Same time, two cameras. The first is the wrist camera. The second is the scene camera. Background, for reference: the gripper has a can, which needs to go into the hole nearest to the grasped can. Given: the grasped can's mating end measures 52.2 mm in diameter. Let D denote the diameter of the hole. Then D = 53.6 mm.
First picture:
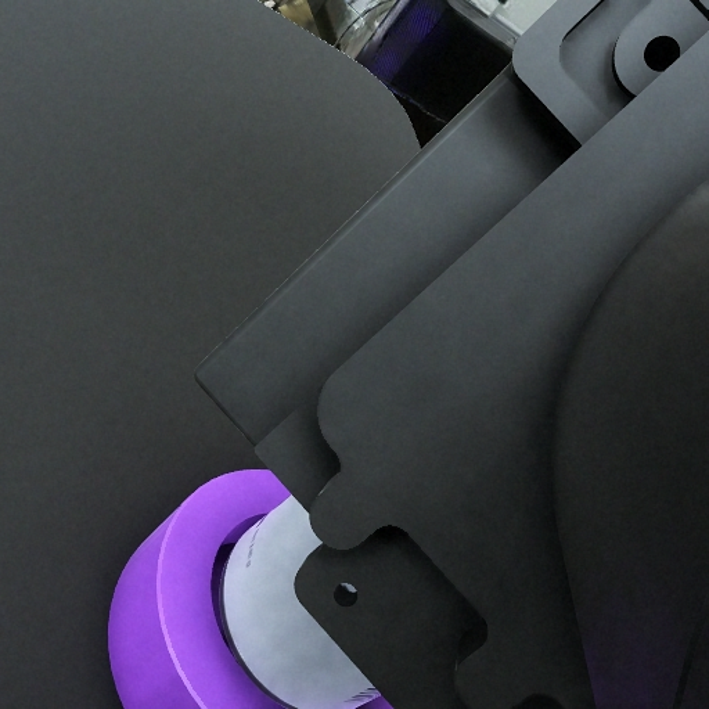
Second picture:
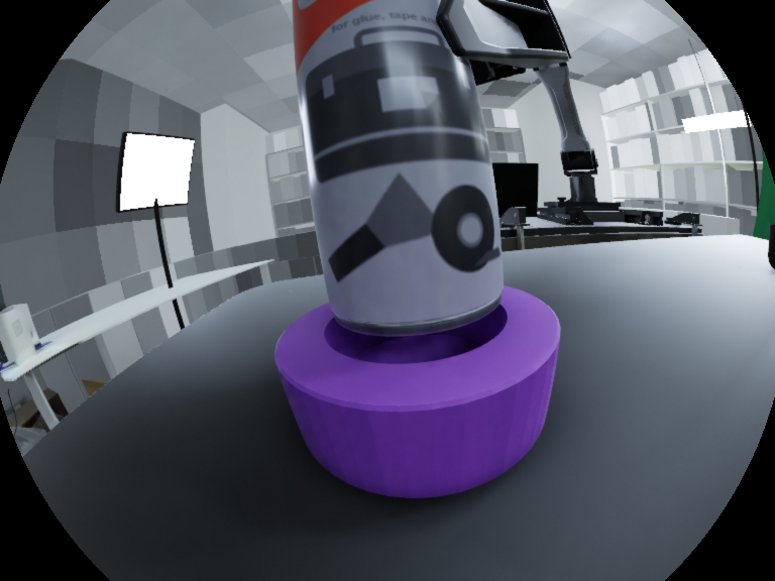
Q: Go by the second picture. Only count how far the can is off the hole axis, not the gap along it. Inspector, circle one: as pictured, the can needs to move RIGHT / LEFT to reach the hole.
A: Left

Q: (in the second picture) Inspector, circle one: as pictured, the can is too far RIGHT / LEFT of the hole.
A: Right

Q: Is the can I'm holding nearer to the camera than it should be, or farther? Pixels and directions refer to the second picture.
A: It's farther than it should be.

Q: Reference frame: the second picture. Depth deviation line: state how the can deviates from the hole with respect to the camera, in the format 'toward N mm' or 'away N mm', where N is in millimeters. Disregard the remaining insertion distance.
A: away 4.6 mm
